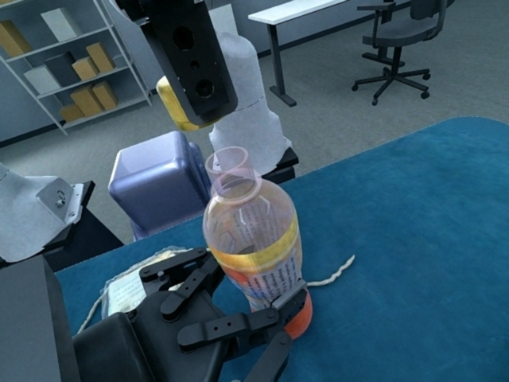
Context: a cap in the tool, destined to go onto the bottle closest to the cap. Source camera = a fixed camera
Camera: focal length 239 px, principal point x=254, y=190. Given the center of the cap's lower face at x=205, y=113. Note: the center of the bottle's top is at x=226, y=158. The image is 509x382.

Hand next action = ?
Tilt the cap's upper end 4 degrees right, pivoting on its leading end. Move the cap 0.002 m right and 0.004 m toward the camera. Then push it straight on.
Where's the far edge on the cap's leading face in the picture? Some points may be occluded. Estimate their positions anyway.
x=201, y=103
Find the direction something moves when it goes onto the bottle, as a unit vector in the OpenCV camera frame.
[0.22, 0.71, 0.66]
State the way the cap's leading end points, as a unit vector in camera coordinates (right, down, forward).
[0.29, 0.69, 0.66]
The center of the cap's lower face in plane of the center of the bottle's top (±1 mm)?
No
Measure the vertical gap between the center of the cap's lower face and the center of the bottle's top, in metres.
0.027
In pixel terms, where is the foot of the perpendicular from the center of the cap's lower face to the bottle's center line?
x=209, y=114
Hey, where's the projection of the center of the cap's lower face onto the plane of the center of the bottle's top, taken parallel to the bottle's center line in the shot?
x=222, y=156
